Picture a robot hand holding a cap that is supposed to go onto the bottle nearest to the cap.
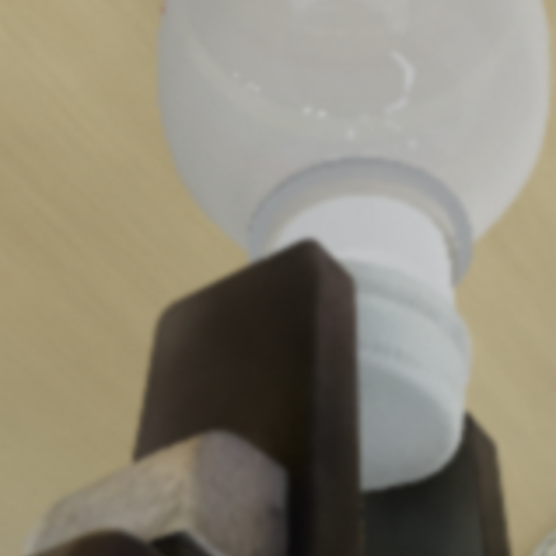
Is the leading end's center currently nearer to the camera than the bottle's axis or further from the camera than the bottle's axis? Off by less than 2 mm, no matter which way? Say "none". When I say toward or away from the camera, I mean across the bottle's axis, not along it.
none
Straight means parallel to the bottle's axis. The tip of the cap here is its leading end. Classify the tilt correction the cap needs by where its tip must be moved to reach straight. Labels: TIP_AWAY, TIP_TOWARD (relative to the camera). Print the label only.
TIP_AWAY
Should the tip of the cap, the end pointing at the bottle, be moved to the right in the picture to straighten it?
No
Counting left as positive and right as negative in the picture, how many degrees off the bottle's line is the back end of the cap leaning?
9°
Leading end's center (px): (350, 337)
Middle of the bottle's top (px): (362, 316)
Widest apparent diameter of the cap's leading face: 240 px
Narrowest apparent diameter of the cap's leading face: 147 px
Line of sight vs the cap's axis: 55°
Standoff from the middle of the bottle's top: 3 mm
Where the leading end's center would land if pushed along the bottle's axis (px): (350, 316)
